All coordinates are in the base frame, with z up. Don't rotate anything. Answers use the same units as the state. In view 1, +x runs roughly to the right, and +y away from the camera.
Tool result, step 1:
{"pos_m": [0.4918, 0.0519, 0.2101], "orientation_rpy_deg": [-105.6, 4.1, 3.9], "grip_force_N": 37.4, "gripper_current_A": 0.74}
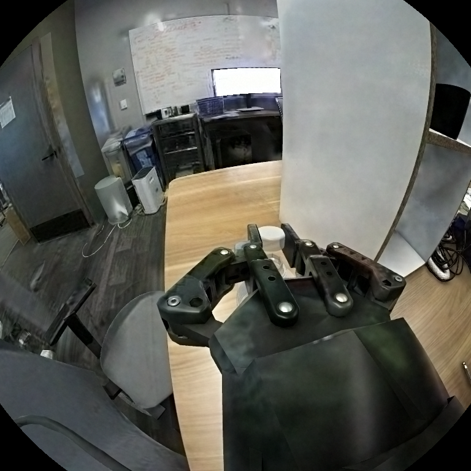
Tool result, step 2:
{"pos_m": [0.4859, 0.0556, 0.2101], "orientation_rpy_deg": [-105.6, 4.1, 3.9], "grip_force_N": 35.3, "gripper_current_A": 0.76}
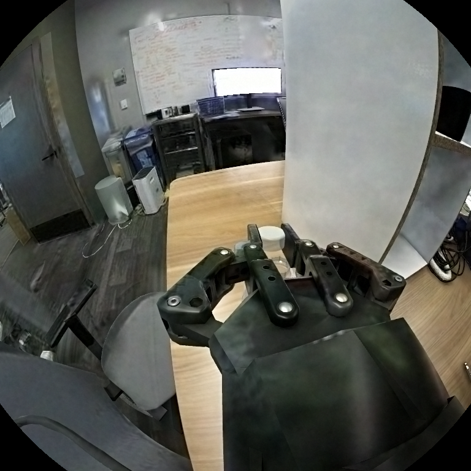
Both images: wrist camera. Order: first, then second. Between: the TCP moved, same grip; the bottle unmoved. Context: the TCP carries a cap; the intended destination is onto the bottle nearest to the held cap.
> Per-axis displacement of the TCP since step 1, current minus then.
[-0.0059, 0.0037, 0.0000]
